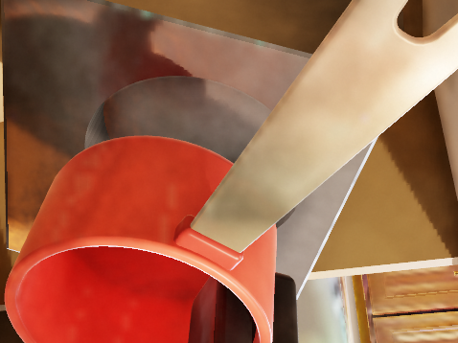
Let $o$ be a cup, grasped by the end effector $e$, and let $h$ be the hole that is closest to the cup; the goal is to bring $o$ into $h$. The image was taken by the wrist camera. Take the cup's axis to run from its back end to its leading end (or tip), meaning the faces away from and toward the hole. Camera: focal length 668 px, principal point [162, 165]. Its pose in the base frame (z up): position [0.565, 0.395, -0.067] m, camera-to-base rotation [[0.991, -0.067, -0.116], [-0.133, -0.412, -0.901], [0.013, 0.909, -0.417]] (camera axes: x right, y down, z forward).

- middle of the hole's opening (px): [191, 170]
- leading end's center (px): [162, 217]
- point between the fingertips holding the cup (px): [241, 286]
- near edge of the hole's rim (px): [220, 82]
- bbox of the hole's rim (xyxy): [84, 75, 305, 246]
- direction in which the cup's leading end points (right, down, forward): [0.17, -0.66, 0.73]
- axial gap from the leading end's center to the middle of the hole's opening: 22.6 mm
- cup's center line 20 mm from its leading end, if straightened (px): [139, 285]
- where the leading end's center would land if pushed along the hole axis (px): [183, 154]
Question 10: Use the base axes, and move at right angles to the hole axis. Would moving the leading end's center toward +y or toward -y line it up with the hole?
-y
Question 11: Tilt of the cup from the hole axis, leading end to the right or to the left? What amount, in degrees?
3° left
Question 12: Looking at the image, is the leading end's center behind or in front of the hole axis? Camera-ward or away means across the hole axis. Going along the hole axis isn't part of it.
in front
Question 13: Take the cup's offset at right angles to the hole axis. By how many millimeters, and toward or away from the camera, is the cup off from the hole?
4.3 mm toward the camera.
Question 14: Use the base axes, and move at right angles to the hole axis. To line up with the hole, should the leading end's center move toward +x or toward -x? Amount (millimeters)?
1.6 mm +x
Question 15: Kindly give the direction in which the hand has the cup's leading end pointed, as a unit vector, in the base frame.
[0.13, -0.41, -0.90]
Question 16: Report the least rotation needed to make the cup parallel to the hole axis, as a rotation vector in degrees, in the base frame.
[0, -3, 1]
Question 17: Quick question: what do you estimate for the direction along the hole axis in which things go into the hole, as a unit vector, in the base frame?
[0.19, -0.42, -0.89]
